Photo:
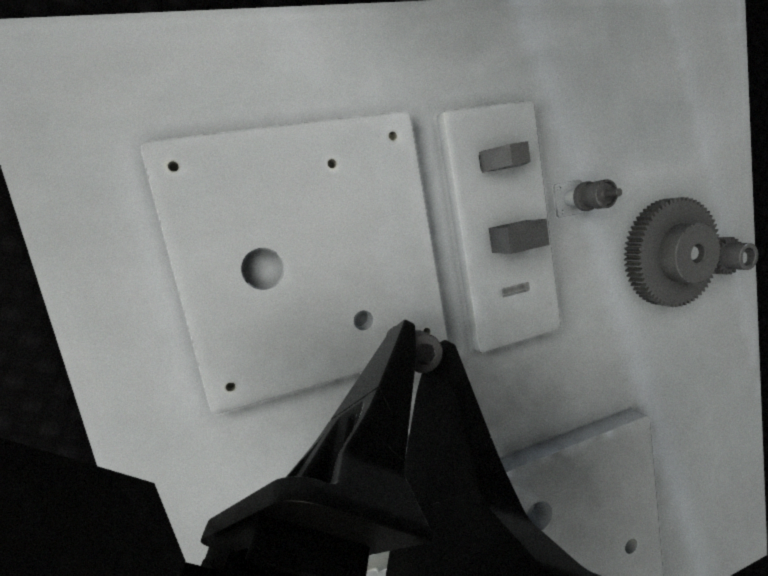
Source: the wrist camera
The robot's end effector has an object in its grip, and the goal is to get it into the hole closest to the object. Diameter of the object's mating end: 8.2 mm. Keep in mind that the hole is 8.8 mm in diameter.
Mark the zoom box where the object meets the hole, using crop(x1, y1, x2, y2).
crop(320, 270, 430, 380)
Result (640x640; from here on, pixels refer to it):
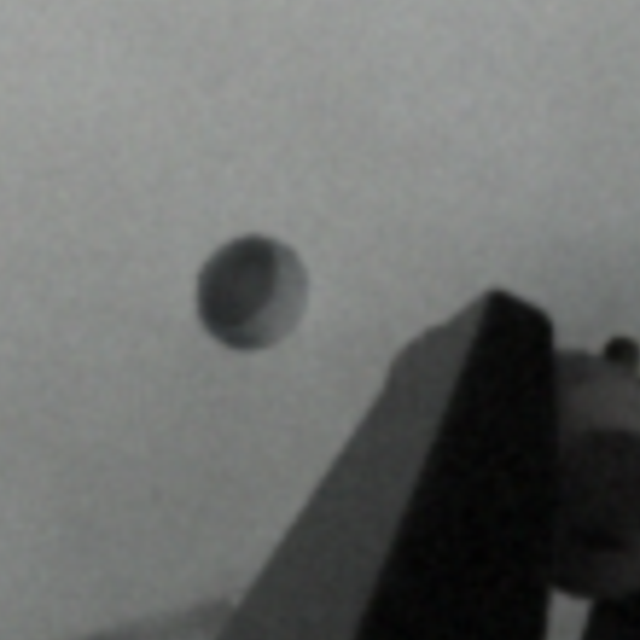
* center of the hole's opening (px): [254, 293]
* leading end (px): [442, 384]
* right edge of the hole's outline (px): [310, 290]
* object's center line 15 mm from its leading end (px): [526, 436]
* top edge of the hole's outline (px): [254, 236]
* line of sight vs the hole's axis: 19°
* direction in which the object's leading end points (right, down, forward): [-0.32, -0.11, 0.94]
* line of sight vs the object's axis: 24°
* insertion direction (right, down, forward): [-0.31, -0.11, 0.95]
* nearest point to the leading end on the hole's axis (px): [381, 377]
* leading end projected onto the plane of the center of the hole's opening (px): [306, 300]
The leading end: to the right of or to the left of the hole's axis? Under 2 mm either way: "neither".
right
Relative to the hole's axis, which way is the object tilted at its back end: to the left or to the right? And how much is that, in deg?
0°
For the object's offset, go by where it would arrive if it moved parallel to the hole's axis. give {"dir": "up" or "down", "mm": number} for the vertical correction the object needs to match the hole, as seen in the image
{"dir": "up", "mm": 0.8}
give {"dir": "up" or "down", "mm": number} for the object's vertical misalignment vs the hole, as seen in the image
{"dir": "down", "mm": 0.8}
